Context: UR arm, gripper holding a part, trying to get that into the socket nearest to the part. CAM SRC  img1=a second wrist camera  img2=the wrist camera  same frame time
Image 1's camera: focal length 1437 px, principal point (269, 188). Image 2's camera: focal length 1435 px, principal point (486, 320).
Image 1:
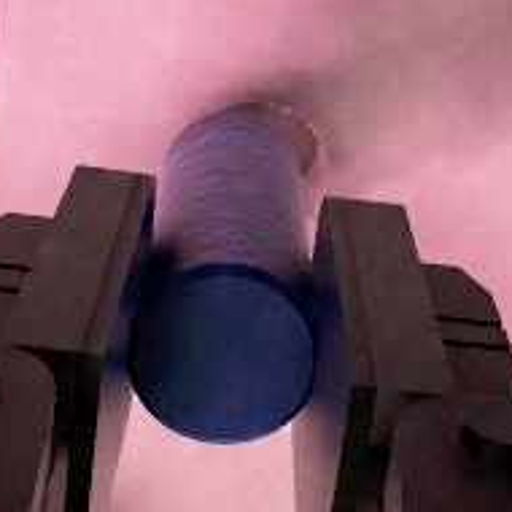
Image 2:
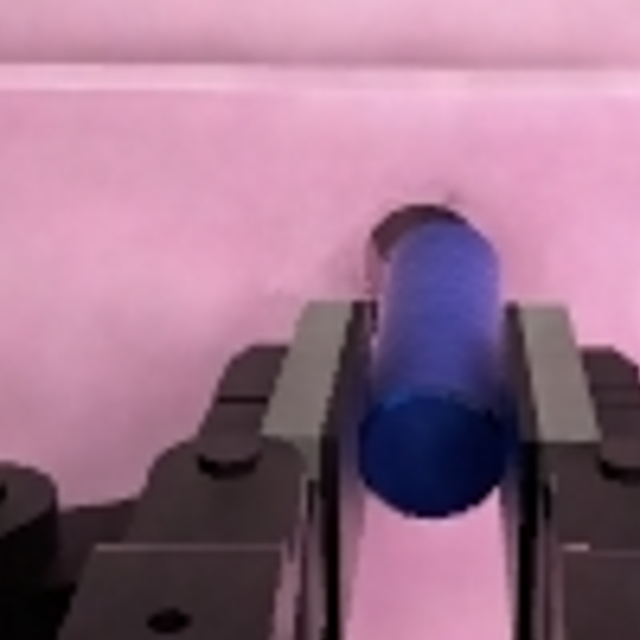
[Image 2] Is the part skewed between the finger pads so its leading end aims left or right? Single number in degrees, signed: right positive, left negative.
1

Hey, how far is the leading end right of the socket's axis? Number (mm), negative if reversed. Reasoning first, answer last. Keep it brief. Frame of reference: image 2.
Leading end at (443, 273), socket at (424, 263)
Gap along the axis ≈ 3.7 mm
Pushed straight in, it lands at (444, 264)
Its miss has a component of 20.7 px right
Scale that way ≈ 7.49 px/mm
Offset = 20.7 / 7.49 = 2.8 mm
Answer: 2.8

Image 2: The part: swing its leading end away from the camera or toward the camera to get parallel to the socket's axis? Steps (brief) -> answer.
Leading end at (443, 273)
30 mm back along its center line: (437, 374)
If it were straight, that would be at (437, 366)
The difference has a component of 8.9 px away from the camera
At about 8.16 px/mm, that's 8.9 / 8.16 = 1.1 mm
Its tail end leans asin(1.1 / 30) = 2° that way, so its leading end points toward the camera
Answer: away
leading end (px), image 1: (230, 178)
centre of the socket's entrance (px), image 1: (254, 172)
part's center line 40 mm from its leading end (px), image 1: (225, 316)
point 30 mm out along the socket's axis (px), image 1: (255, 274)
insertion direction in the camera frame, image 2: [0.00, -0.37, 0.93]
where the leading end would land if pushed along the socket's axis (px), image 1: (230, 168)

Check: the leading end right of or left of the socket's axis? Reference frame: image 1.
left

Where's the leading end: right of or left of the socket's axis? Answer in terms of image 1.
left
